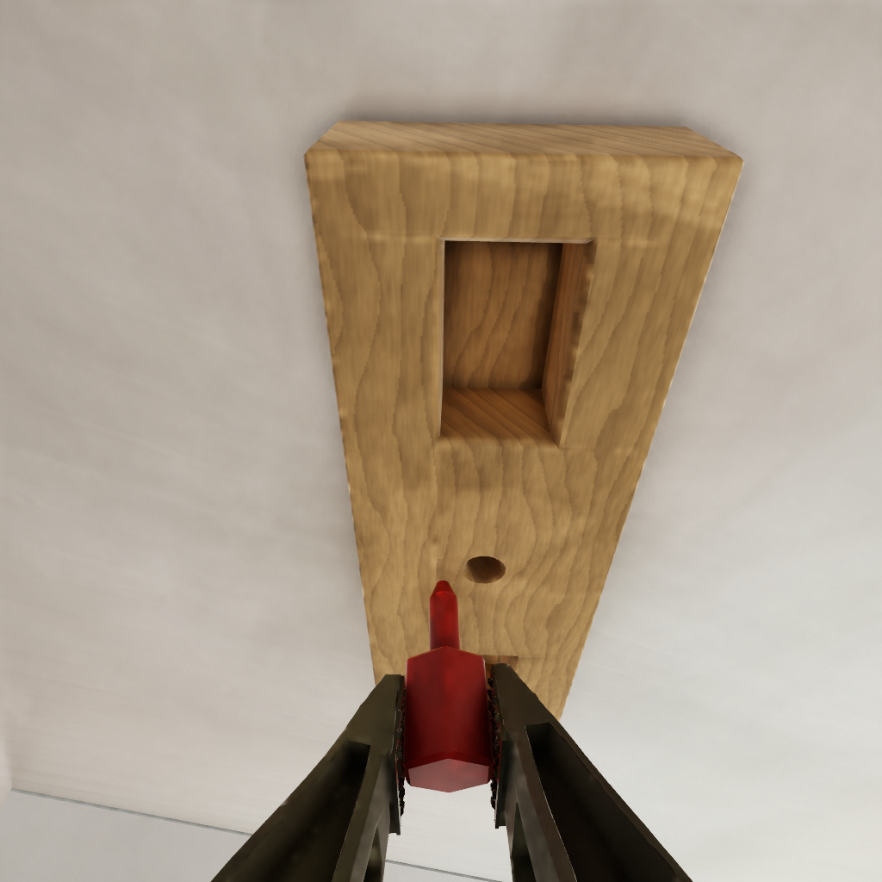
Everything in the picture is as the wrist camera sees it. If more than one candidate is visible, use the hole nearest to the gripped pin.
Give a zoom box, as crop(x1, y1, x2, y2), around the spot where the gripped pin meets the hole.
crop(300, 500, 520, 720)
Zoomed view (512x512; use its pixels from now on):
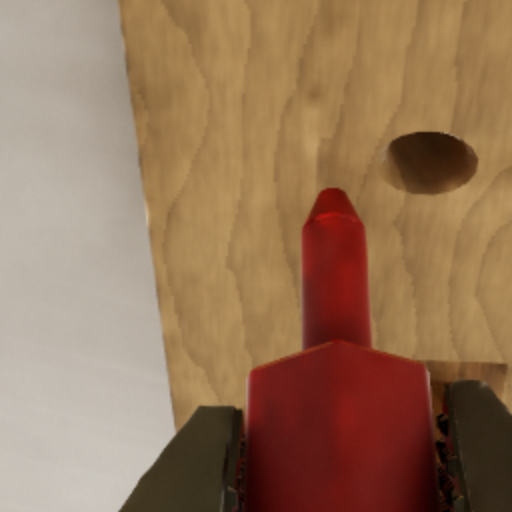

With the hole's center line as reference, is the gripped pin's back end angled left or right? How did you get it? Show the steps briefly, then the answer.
Leading end at (332, 194)
30 mm back along its center line: (341, 471)
If it were straight, that would be at (322, 470)
The difference has a component of 18.3 px right
At about 11.01 px/mm, that's 18.3 / 11.01 = 1.7 mm
Its back end leans asin(1.7 / 30) = 3° that way, so its leading end points left
=> Right

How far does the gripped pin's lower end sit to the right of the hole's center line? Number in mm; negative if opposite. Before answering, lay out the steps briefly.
Leading end at (332, 194), hole at (426, 164)
Gap along the axis ≈ 2.4 mm
Pushed straight in, it lands at (332, 176)
Its miss has a component of 94.0 px left
Scale that way ≈ 9.1 px/mm
Offset = 94.0 / 9.1 = 10.3 mm
=> -10.3

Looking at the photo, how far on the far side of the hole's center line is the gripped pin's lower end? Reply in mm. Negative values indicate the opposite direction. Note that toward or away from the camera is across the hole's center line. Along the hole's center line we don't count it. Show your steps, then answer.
Leading end at (332, 194), hole at (426, 164)
Gap along the axis ≈ 2.4 mm
Pushed straight in, it lands at (332, 176)
Its miss has a component of 13.6 px to the far side
Scale that way ≈ 5.67 px/mm
Offset = 13.6 / 5.67 = 2.4 mm
=> 2.4
